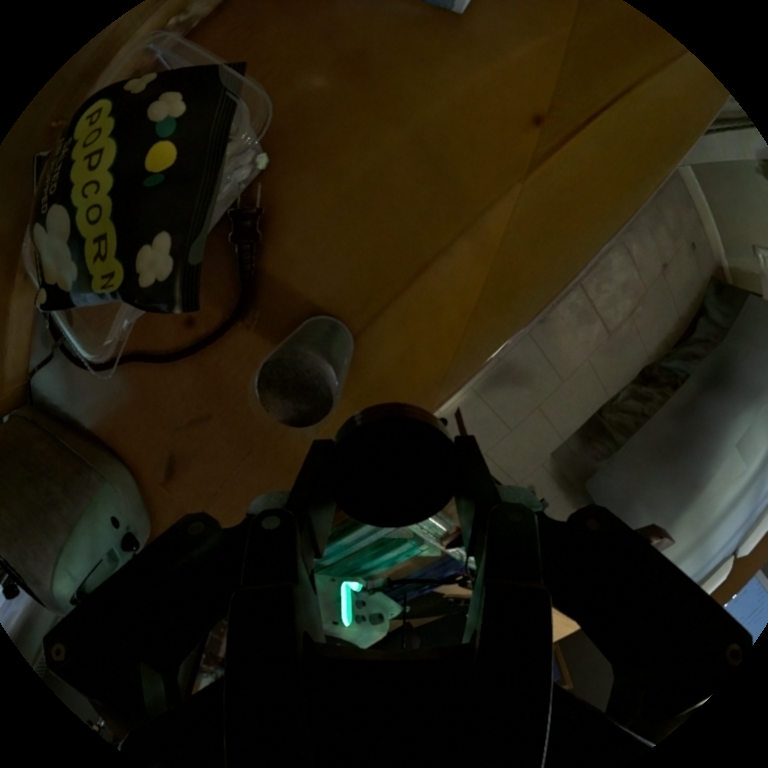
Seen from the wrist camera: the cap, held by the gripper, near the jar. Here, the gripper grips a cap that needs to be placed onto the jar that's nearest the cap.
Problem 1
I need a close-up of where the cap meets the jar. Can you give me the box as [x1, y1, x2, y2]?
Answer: [230, 270, 640, 680]
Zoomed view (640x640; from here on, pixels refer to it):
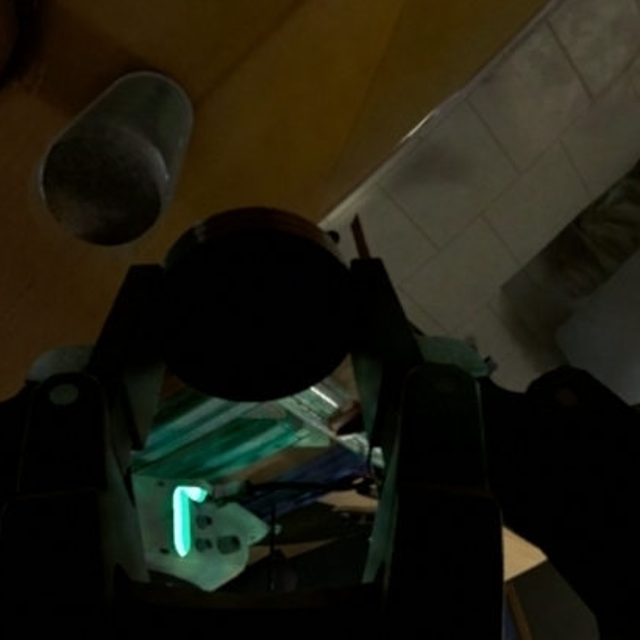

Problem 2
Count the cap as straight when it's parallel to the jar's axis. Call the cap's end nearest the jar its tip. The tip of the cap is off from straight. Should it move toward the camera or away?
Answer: toward

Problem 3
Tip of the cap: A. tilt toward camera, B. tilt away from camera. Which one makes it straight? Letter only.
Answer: A
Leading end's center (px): (253, 296)
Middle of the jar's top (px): (100, 192)
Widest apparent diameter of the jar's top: 124 px
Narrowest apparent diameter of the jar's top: 109 px
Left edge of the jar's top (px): (41, 175)
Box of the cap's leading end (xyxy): [156, 205, 348, 369]
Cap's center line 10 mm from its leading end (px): (256, 320)
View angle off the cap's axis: 32.3 degrees
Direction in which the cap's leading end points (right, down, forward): [-0.04, -0.31, 0.95]
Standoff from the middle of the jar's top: 36 mm
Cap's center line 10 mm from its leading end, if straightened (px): (254, 323)
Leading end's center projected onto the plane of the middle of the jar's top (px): (249, 223)
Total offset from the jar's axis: 45 mm
